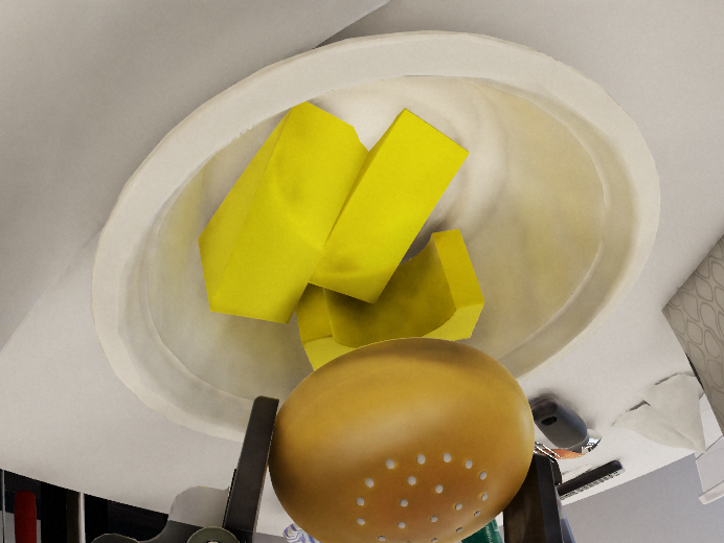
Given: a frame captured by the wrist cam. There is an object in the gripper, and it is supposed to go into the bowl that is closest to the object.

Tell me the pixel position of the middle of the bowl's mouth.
(400, 323)
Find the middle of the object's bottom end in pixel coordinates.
(402, 449)
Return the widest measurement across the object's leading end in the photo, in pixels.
260
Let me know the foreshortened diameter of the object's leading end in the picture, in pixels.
190
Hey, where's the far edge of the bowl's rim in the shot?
(422, 419)
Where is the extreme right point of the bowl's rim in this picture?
(630, 263)
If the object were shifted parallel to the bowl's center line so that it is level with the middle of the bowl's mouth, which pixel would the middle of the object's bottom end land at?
(379, 366)
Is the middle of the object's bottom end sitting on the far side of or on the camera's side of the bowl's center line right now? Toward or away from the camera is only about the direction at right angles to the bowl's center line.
far side
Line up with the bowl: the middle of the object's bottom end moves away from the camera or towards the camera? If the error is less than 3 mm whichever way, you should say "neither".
towards
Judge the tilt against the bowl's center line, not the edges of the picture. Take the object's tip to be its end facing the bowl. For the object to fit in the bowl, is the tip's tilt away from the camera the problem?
Yes
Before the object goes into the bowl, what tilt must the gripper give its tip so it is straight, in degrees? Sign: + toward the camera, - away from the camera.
+27°
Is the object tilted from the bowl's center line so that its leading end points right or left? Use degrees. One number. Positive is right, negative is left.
0
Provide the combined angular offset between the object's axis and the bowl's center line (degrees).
27
